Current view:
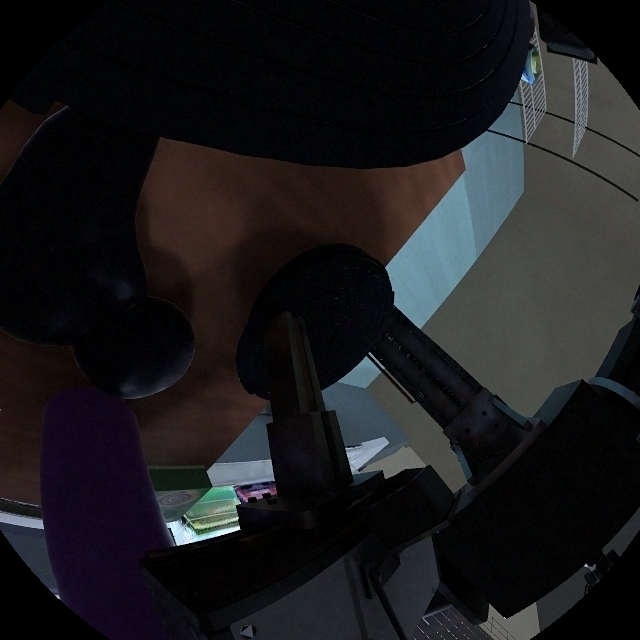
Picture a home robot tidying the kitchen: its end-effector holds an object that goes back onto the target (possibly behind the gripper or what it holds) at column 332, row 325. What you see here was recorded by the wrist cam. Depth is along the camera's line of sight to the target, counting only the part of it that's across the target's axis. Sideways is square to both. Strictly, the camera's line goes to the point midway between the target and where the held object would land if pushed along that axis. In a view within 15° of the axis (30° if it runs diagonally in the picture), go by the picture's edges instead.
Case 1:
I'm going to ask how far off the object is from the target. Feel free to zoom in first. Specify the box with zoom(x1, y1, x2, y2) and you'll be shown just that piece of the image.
zoom(130, 110, 510, 490)
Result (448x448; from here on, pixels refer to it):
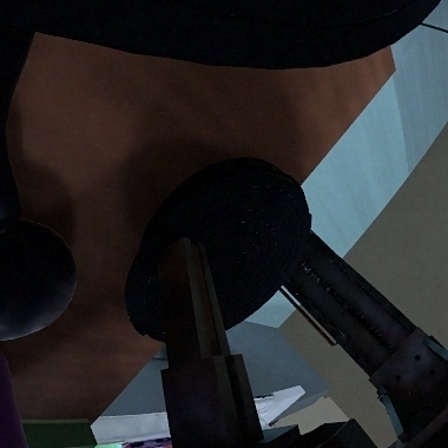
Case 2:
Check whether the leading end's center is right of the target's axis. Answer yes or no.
No
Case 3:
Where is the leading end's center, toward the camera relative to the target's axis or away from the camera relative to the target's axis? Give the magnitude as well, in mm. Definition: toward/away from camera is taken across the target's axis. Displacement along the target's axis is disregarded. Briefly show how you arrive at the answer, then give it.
Leading end at (227, 269), target at (239, 254)
Gap along the axis ≈ 18.0 mm
Pushed straight on, it lands at (211, 250)
Its miss has a component of 21.9 px toward the camera
Scale that way ≈ 0.97 px/mm
Offset = 21.9 / 0.97 = 22.6 mm
Answer: 22.6 mm toward
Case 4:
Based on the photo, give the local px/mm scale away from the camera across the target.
0.9
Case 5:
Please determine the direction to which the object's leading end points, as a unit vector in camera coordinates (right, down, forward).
[-0.53, -0.60, 0.60]
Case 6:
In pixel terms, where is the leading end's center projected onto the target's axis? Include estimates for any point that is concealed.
(255, 271)
